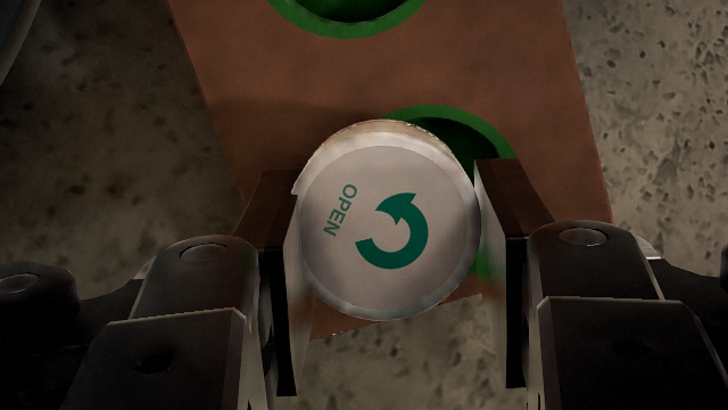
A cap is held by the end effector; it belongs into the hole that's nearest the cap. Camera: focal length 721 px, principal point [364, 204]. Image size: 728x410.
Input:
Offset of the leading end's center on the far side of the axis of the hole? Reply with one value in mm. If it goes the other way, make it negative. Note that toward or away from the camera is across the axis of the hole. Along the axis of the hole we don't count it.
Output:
-2.4
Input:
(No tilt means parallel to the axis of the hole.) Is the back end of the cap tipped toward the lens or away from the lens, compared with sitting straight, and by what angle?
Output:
Toward the lens, 7°
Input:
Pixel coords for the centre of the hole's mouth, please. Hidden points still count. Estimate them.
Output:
[428, 197]
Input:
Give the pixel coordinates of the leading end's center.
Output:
[383, 202]
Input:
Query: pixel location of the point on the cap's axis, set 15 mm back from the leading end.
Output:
[381, 218]
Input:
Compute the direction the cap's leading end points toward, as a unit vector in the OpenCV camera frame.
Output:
[0.04, -0.17, 0.98]
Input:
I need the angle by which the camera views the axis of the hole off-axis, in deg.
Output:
16
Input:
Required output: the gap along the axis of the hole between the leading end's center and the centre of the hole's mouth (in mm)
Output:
9.6
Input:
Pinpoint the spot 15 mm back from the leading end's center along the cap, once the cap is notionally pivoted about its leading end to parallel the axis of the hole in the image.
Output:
[382, 228]
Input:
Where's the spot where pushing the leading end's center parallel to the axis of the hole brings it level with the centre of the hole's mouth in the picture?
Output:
[383, 188]
